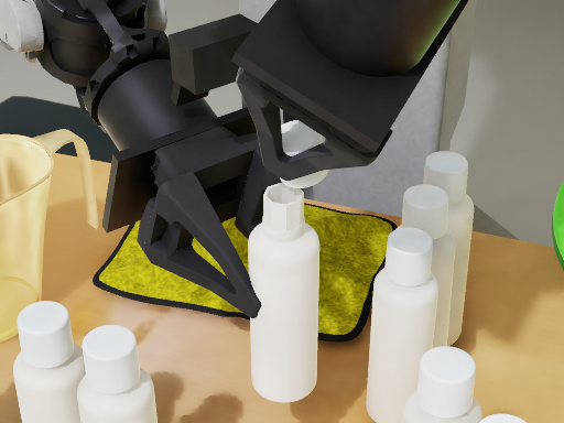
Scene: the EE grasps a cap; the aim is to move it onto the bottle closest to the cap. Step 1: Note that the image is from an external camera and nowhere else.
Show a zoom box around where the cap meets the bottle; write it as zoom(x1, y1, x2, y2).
zoom(240, 110, 380, 250)
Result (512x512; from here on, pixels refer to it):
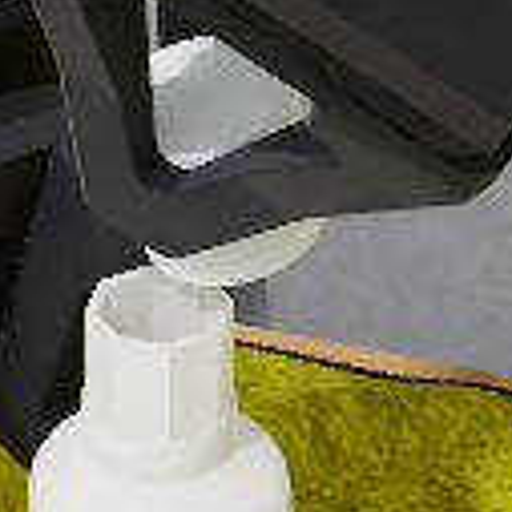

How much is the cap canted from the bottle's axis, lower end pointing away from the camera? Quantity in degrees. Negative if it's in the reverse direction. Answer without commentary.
8.9

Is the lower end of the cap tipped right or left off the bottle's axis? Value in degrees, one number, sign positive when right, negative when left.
13.3

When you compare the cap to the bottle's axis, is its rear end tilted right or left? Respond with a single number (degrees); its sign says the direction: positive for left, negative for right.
13.3

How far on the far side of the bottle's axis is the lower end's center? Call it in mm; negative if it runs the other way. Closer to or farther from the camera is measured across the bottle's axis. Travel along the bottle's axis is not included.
7

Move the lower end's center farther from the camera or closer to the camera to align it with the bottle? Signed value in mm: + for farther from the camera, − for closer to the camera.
-7
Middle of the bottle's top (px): (159, 306)
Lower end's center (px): (236, 222)
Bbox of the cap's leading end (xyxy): [144, 158, 327, 288]
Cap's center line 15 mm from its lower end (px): (210, 139)
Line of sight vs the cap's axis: 49.1°
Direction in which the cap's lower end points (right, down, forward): [0.23, 0.70, 0.68]
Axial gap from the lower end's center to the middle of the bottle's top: 9 mm
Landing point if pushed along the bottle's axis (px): (235, 279)
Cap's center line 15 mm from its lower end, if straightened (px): (237, 126)
